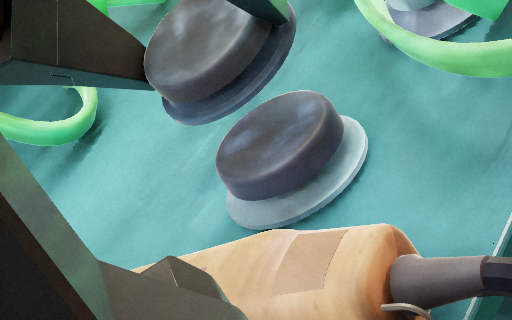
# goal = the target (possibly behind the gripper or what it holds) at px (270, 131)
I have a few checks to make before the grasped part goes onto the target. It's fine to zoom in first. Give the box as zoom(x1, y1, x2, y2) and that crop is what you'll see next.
zoom(140, 0, 400, 260)
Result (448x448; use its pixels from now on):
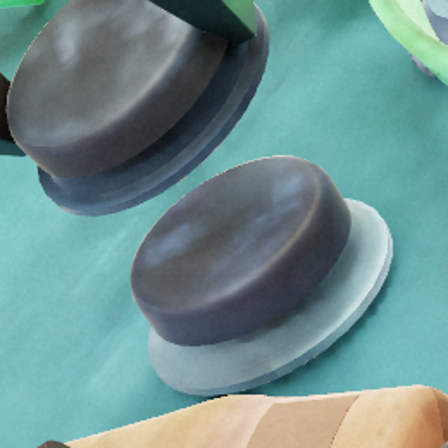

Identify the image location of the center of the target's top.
(224,226)

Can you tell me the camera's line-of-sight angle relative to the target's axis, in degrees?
61

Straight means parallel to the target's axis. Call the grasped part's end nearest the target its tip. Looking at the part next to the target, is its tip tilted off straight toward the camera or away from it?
Its tip is tilted off away from the camera.

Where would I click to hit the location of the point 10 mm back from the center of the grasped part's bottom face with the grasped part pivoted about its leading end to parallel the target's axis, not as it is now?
(131,68)

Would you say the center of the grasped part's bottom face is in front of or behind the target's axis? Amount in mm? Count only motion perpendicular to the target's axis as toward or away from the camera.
4 mm behind

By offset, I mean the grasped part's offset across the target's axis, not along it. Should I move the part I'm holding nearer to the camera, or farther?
I should move it nearer.

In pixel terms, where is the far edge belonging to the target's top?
(194,182)

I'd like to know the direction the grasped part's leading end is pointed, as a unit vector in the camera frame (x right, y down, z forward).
[0.59, 0.59, 0.55]

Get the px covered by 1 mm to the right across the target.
5.0

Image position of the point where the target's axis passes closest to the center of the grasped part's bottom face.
(152,119)

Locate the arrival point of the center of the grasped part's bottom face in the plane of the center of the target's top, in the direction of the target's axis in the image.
(227,213)

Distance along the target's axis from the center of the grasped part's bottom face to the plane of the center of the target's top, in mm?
29 mm

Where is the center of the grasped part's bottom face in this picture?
(156,106)

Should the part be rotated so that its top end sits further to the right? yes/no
yes

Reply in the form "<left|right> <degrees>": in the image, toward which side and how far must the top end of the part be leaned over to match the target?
right 9

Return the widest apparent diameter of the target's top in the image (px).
223

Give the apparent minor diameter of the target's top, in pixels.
109

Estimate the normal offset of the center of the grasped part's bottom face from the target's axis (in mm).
4
